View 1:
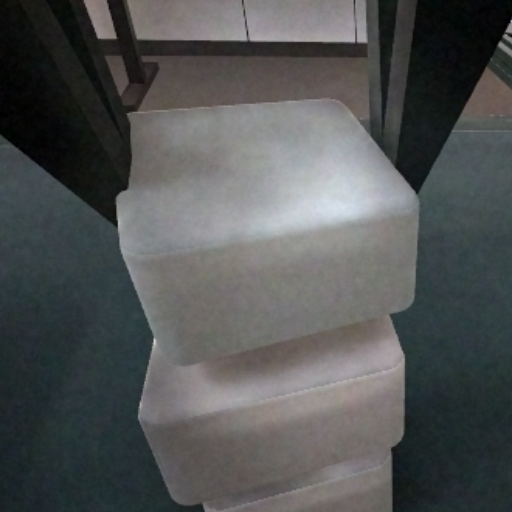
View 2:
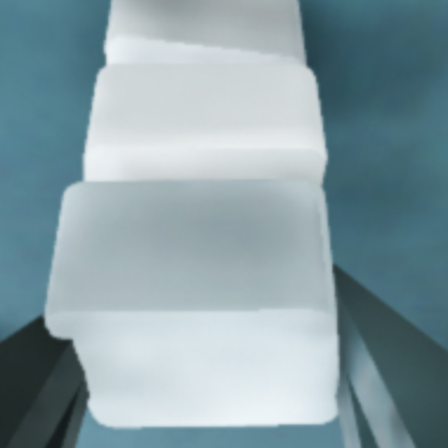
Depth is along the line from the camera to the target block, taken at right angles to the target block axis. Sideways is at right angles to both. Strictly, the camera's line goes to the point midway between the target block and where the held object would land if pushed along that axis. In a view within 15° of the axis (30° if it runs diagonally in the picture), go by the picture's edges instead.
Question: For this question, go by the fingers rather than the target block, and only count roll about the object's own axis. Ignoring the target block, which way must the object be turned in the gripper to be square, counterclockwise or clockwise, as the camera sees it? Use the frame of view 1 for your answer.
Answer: It must be turned clockwise in the gripper.
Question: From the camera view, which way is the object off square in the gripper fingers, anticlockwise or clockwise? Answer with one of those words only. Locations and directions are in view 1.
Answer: anticlockwise
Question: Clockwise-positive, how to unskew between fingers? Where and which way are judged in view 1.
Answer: +6°
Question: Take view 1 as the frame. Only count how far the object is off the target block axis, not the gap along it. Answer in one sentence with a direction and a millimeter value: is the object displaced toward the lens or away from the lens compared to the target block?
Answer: It is displaced 5 mm away from the lens.
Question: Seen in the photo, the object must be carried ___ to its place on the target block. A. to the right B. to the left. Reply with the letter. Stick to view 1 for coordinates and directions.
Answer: B
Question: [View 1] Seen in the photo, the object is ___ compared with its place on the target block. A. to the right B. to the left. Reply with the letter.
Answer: A
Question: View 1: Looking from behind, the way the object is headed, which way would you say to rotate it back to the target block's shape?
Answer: Clockwise.
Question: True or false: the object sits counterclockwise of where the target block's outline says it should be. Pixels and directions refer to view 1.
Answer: True.
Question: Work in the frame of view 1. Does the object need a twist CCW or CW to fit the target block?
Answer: It needs a 6° twist CW.
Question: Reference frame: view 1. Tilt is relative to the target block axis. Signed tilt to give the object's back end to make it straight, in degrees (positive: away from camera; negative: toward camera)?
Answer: +6°
